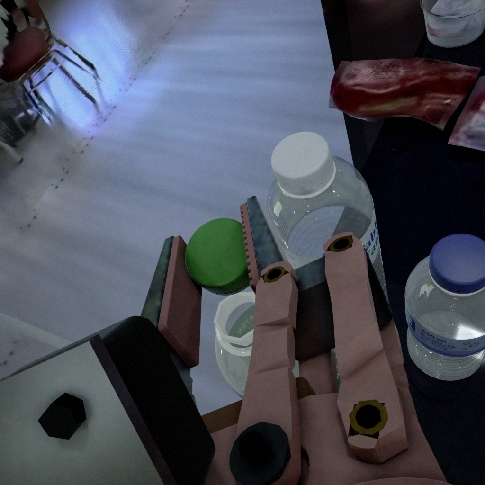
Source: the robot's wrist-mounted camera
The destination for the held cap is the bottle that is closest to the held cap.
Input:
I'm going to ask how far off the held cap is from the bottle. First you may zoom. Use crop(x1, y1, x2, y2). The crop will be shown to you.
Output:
crop(170, 200, 340, 370)
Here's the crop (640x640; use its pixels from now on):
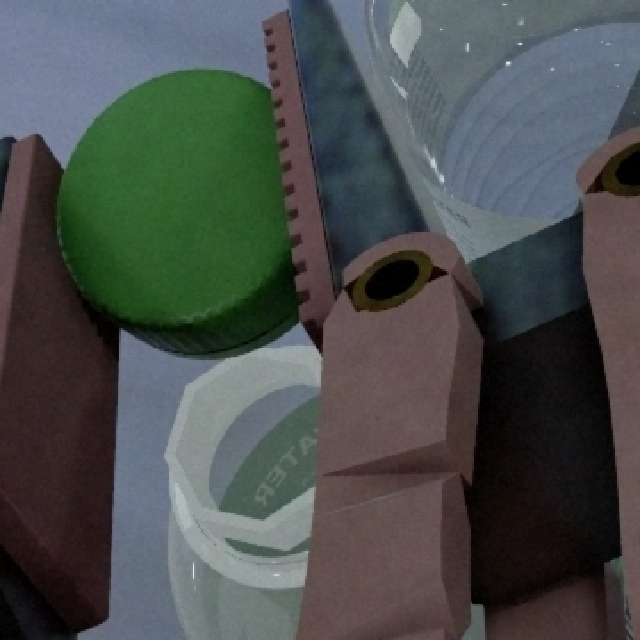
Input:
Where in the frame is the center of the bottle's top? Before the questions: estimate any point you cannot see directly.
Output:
[255, 435]
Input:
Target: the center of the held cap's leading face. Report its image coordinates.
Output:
[219, 228]
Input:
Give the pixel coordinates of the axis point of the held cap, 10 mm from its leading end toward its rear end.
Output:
[183, 197]
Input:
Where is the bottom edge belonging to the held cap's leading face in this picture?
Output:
[223, 359]
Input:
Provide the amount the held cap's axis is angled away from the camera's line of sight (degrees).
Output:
29°
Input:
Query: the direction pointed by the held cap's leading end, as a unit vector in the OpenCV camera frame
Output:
[0.34, 0.36, 0.87]
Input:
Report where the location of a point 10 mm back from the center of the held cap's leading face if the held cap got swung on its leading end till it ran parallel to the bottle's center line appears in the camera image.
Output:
[183, 186]
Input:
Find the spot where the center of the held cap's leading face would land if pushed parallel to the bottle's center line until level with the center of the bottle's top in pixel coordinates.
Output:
[306, 331]
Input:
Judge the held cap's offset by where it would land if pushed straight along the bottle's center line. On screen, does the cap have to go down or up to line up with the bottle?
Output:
Down
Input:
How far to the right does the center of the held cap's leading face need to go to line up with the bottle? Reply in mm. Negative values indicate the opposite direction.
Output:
-6.7
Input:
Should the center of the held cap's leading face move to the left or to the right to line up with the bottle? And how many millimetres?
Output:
Left, 6.7 mm
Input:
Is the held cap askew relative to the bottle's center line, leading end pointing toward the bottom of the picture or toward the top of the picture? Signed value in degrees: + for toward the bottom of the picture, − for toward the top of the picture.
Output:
-7
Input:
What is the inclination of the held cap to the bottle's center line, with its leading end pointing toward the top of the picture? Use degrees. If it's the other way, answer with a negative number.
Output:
7
